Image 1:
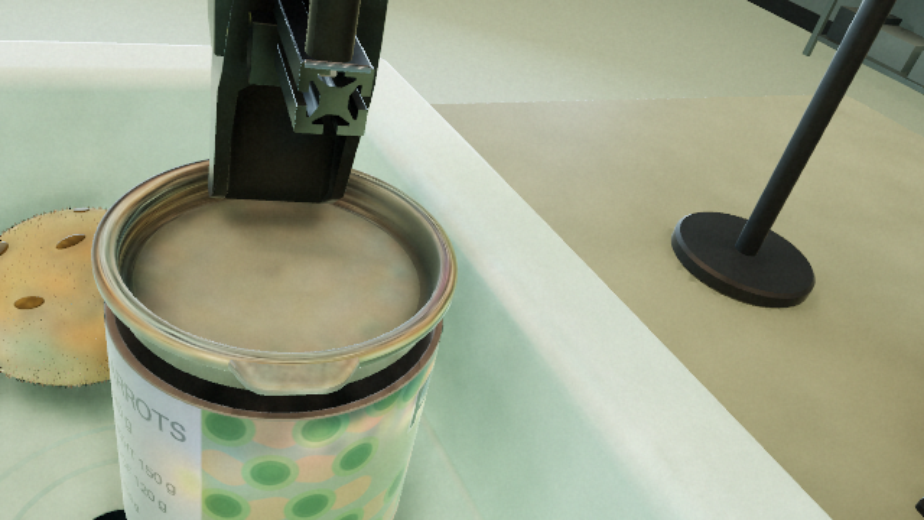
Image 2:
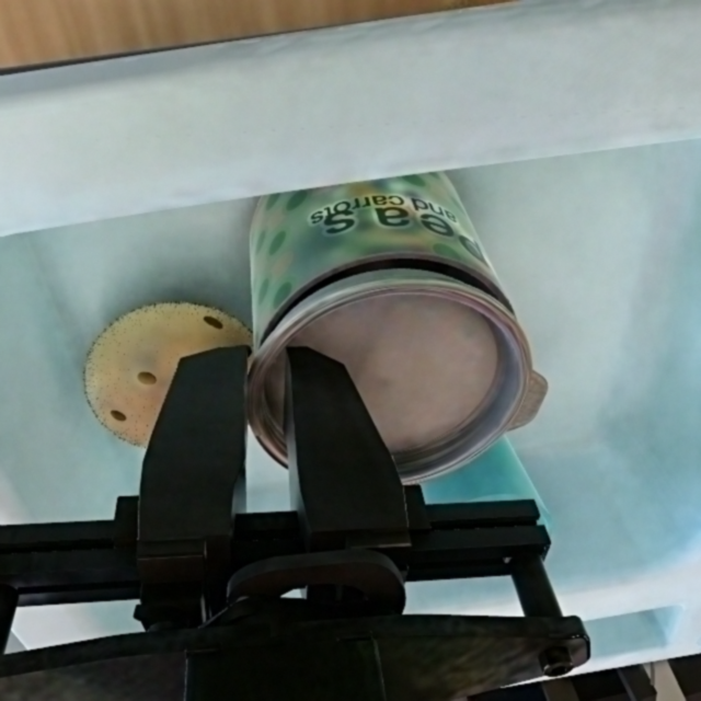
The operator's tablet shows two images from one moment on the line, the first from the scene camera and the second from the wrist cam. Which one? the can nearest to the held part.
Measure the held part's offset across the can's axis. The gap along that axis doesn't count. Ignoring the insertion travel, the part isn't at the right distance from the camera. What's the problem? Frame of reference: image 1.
It's too far from the camera.
